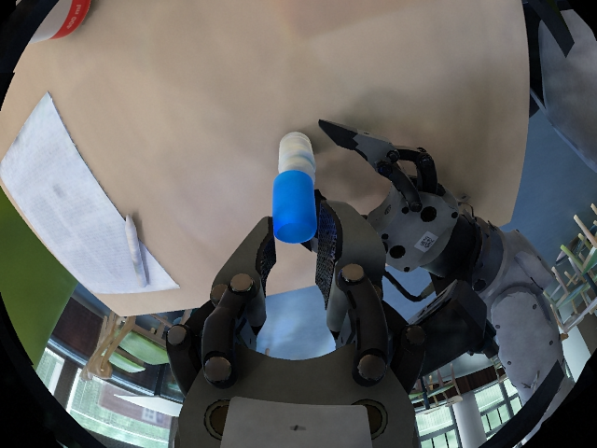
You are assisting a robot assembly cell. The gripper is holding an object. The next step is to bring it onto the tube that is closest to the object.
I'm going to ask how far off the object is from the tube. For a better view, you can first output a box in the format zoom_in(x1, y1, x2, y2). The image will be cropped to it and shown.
zoom_in(230, 130, 360, 260)
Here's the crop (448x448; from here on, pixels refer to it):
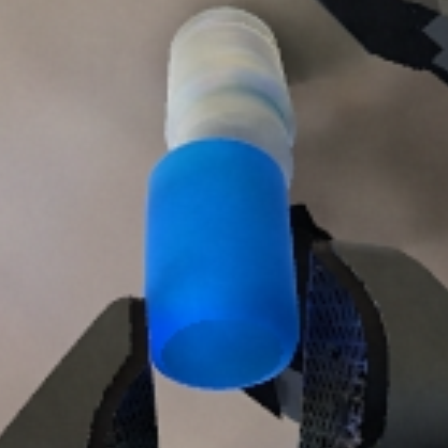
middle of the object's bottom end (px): (216, 189)
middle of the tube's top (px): (234, 172)
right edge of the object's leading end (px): (286, 185)
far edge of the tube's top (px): (238, 223)
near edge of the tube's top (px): (231, 118)
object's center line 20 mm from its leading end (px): (219, 274)
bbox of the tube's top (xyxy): [174, 119, 294, 222]
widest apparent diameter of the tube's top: 120 px
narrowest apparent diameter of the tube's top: 104 px
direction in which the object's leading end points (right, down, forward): [-0.04, -0.80, 0.60]
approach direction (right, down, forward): [-0.04, -0.63, 0.78]
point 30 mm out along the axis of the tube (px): (243, 266)
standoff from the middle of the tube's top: 0.52 cm
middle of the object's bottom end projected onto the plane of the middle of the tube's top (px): (216, 175)
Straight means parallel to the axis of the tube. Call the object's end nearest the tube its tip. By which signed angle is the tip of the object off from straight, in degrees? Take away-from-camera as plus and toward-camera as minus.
-14.0°
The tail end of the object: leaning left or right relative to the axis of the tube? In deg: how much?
1.1 degrees left
